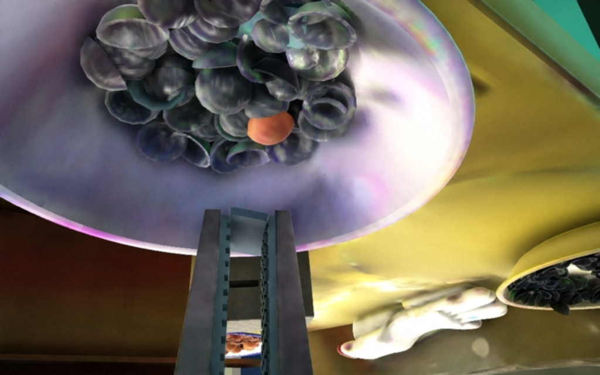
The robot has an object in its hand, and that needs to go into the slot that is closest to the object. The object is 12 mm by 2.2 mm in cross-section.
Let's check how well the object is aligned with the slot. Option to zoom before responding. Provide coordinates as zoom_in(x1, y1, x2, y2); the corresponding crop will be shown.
zoom_in(180, 210, 300, 330)
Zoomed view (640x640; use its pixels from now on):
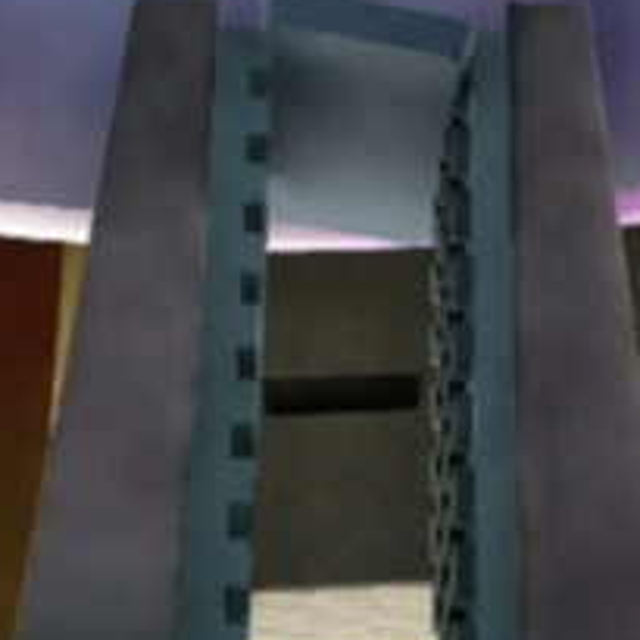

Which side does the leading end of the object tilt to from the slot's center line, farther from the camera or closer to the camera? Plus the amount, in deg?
1° farther

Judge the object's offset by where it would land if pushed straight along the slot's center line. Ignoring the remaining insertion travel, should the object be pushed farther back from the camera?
No.

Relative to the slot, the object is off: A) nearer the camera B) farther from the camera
B

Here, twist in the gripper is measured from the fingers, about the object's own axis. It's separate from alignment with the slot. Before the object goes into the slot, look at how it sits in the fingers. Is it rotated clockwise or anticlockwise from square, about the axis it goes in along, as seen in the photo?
It's rotated clockwise from square.

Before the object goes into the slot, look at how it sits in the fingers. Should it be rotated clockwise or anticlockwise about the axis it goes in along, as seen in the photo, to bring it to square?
It should be rotated anticlockwise.

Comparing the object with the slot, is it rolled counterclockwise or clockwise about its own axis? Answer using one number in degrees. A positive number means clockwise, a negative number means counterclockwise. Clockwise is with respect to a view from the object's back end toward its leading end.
+13

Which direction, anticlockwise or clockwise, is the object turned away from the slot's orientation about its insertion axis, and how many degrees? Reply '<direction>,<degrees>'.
clockwise,13

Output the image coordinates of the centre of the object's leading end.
(346, 219)

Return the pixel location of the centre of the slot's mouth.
(342, 394)

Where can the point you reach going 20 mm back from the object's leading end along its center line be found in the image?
(357, 113)

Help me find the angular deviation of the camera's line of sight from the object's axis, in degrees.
19

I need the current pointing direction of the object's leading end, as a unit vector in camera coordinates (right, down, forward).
[-0.14, 0.45, 0.88]

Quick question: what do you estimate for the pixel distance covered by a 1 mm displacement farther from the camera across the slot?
12.4

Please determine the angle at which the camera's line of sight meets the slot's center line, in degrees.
16

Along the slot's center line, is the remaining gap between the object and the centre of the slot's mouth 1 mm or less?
no

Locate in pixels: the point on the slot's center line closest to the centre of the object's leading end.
(345, 264)

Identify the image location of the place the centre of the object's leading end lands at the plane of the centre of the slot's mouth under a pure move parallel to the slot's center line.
(343, 354)

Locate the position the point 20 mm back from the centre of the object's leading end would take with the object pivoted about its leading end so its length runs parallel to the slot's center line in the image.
(349, 108)
